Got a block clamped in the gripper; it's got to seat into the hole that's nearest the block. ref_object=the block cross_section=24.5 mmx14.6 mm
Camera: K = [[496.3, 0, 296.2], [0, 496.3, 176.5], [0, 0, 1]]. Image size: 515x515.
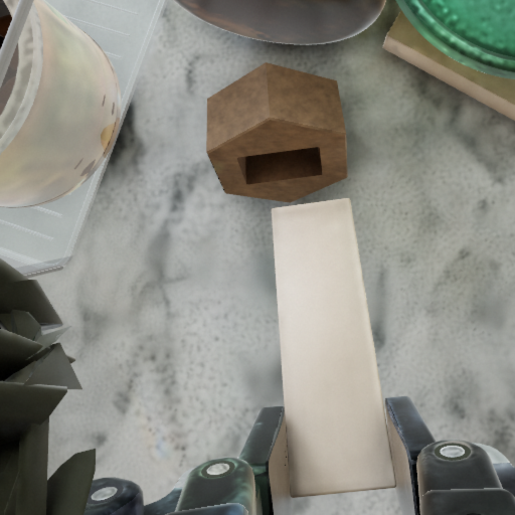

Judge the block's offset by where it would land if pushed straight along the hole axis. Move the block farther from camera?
No
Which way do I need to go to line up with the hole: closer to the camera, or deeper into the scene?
Closer to the camera.
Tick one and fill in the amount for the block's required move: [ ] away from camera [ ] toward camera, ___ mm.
Toward camera, 1.6 mm
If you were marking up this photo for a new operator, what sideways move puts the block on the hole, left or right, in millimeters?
Left, 8.6 mm
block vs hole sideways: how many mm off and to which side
8.6 mm, right
